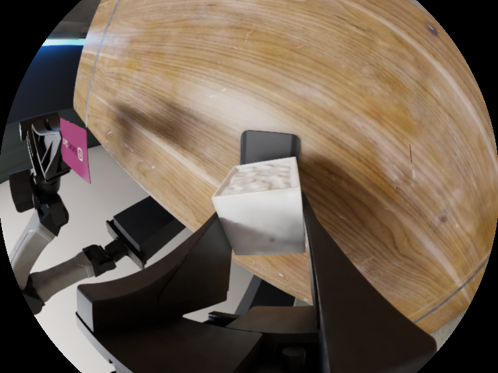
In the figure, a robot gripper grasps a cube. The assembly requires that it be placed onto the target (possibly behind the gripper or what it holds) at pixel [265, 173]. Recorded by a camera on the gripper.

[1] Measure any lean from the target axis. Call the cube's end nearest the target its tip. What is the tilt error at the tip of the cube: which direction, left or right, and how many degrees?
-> Left, 9°

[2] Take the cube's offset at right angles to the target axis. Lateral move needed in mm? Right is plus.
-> -13 mm

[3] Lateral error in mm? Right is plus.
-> 13 mm

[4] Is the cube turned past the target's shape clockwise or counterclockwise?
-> counterclockwise

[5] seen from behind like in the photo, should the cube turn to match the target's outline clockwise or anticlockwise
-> clockwise

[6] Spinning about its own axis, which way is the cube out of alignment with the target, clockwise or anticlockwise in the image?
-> It's out anticlockwise.

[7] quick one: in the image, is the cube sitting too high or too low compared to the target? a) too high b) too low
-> b

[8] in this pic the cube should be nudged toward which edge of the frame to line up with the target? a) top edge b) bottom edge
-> a

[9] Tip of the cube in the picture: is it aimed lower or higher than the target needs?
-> higher

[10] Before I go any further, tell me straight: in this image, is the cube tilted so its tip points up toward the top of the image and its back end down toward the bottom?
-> Yes
